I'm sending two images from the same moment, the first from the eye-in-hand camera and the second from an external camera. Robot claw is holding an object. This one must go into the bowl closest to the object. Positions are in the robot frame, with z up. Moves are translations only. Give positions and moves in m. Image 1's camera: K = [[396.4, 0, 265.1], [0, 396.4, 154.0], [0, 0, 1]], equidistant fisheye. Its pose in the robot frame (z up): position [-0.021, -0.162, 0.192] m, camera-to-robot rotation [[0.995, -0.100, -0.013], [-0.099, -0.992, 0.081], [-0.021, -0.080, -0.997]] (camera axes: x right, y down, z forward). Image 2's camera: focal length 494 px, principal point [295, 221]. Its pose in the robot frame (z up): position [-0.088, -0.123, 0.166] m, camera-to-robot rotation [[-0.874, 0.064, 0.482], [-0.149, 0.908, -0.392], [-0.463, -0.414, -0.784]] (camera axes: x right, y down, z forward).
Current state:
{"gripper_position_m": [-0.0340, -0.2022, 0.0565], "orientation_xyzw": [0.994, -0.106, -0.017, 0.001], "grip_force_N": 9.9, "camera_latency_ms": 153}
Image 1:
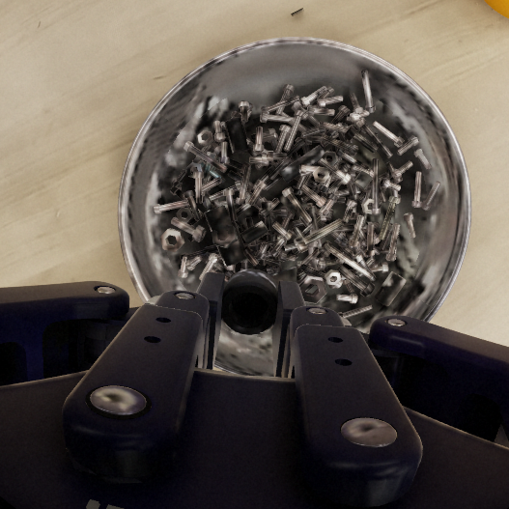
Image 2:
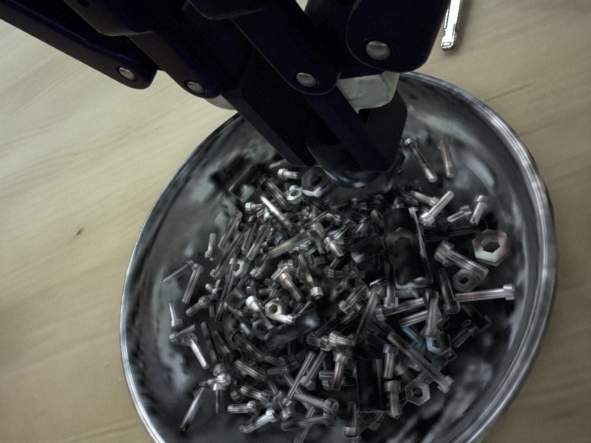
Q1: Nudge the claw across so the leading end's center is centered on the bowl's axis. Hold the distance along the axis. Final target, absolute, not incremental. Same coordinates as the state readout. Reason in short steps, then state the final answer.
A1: Now at [-0.0340, -0.2022, 0.0565]
Move by [0.0209, 0.0271, 0.0000]
x: -0.0340 + 0.0209 = -0.0131
y: -0.2022 + 0.0271 = -0.1751
z: 0.0565 + 0.0000 = 0.0565
Final answer: [-0.0131, -0.1751, 0.0565]
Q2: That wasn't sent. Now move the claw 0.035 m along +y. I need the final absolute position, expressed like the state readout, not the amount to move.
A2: [-0.0340, -0.1672, 0.0565]
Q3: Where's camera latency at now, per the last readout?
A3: 153 ms
